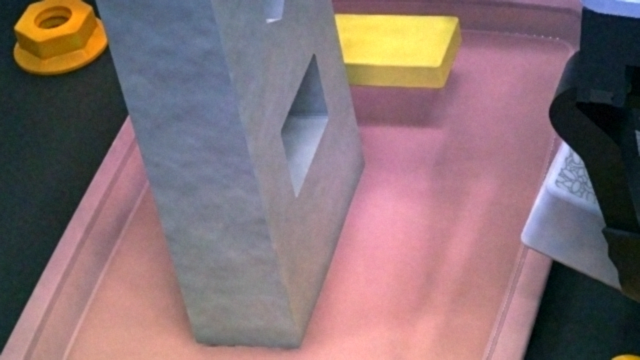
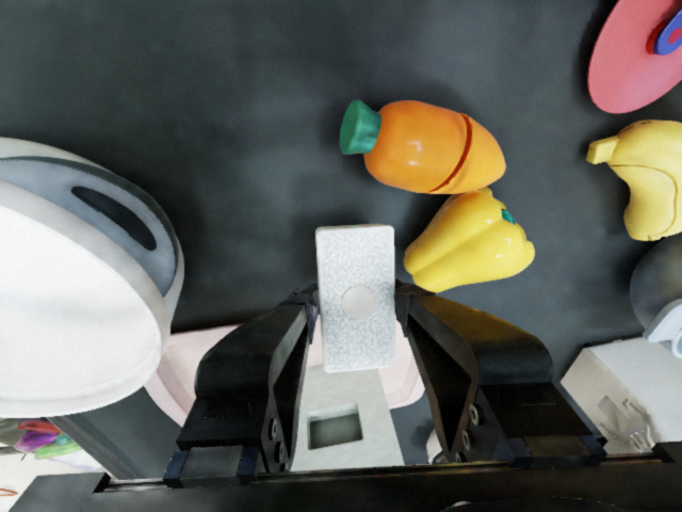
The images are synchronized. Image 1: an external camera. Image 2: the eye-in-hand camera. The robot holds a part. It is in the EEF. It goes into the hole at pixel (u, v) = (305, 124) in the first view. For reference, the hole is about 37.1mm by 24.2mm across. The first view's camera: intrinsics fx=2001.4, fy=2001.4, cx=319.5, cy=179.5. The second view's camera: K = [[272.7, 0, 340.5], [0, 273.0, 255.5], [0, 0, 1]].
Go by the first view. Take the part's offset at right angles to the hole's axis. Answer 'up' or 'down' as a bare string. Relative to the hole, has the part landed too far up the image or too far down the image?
down
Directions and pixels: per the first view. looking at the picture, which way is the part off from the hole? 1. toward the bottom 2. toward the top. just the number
1
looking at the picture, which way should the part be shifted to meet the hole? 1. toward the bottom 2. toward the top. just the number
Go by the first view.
2
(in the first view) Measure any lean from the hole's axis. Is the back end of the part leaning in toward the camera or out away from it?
away
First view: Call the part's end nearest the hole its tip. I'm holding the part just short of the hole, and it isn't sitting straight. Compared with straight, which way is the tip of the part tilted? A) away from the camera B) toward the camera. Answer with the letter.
B
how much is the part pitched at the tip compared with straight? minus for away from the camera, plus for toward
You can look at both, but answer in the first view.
+14°
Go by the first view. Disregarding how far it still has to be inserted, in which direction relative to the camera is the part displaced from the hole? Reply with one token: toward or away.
toward
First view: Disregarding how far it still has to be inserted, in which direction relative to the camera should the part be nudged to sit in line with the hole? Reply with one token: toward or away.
away
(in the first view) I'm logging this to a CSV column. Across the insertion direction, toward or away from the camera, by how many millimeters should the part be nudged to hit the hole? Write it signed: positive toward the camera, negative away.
-14.7
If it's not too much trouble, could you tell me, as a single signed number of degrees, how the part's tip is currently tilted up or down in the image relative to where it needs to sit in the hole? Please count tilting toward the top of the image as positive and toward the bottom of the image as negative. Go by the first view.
+23°
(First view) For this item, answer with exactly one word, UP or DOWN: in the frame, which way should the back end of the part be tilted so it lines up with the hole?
UP
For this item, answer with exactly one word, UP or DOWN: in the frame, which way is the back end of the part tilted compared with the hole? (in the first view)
DOWN
